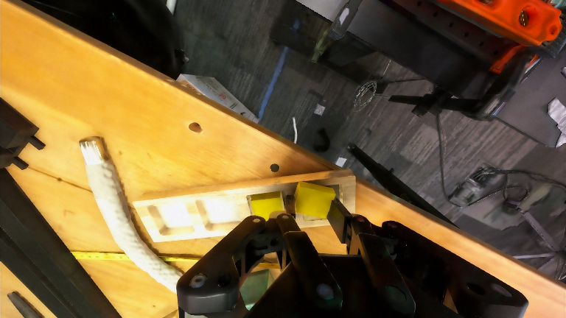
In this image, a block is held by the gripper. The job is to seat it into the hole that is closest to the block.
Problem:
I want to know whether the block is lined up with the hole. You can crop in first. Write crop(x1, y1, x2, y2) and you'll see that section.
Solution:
crop(260, 130, 380, 250)
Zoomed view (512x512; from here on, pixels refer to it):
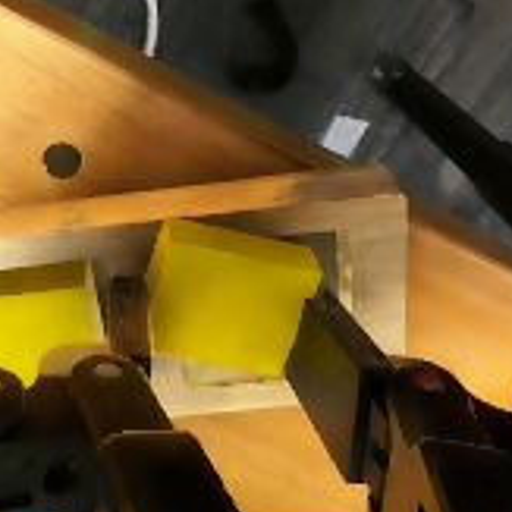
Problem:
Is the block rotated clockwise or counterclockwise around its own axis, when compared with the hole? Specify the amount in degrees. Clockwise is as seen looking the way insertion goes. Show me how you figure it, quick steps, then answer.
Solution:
Across its leading end, its midline runs from (146, 267) to (290, 298)
Matched to the hole, that would run from (144, 292) to (294, 273)
So it's rolled about 22° clockwise
Final answer: clockwise, 22°
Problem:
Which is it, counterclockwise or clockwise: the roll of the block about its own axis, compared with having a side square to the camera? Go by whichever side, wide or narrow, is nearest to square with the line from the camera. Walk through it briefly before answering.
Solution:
Across its leading end, its midline runs from (146, 267) to (290, 298)
Square to the camera, that would run from (146, 301) to (292, 264)
So it's rolled about 30° clockwise
Final answer: clockwise
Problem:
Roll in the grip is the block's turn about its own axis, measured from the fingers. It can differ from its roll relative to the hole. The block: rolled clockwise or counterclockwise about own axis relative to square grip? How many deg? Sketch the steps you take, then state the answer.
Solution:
Across its leading end, its midline runs from (146, 267) to (290, 298)
Square in the fingers, that would run from (144, 280) to (293, 286)
So it's rolled about 11° clockwise
Final answer: clockwise, 11°
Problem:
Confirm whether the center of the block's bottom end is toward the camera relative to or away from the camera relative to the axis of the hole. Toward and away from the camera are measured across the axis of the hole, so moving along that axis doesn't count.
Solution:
toward
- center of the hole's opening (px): (262, 312)
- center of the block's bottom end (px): (219, 283)
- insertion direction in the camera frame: [0.03, -0.37, 0.93]
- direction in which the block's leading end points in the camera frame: [0.00, -0.34, 0.94]
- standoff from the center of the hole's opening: 3.6 mm
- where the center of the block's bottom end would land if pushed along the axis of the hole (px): (217, 273)
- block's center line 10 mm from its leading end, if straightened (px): (225, 311)
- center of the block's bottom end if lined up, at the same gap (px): (265, 322)
